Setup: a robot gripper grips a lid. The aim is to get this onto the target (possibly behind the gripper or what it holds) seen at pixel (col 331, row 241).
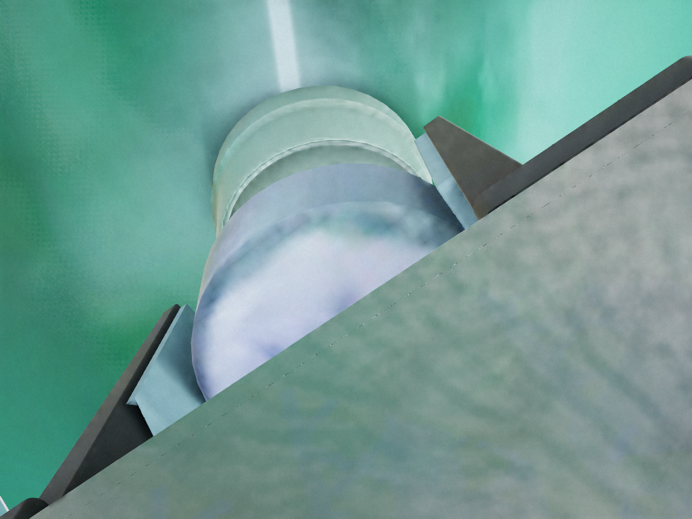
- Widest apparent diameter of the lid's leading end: 288 px
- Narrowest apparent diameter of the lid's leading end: 241 px
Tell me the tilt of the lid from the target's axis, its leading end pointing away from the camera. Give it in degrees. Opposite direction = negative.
4
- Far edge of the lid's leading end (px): (370, 404)
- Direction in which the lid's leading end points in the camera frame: [-0.09, -0.49, 0.87]
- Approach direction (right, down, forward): [-0.13, -0.54, 0.83]
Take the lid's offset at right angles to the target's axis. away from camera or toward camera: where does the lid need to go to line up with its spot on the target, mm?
away from camera, 3.0 mm
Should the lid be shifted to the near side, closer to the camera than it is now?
No
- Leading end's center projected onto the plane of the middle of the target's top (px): (332, 231)
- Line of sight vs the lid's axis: 33°
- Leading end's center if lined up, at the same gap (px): (346, 310)
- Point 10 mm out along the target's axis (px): (336, 263)
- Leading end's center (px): (347, 298)
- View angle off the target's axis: 32°
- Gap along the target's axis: 28.8 mm
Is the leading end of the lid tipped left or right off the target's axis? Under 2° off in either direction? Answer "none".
none
